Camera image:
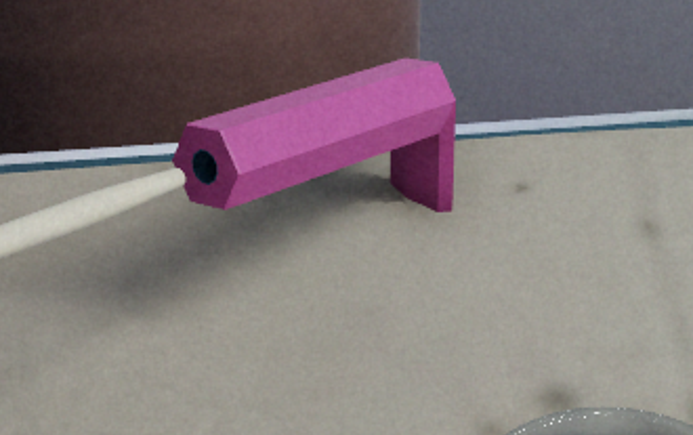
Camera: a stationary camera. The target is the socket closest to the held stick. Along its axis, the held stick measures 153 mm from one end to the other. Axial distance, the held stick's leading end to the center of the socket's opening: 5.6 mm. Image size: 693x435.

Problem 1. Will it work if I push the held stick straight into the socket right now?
Yes. It's lined up and straight, so guide it straight in.
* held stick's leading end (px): (180, 176)
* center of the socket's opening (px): (204, 167)
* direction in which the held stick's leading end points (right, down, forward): [0.65, -0.24, 0.72]
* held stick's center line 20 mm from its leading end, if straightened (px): (90, 206)
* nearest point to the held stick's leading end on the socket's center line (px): (181, 174)
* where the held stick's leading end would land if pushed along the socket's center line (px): (203, 168)
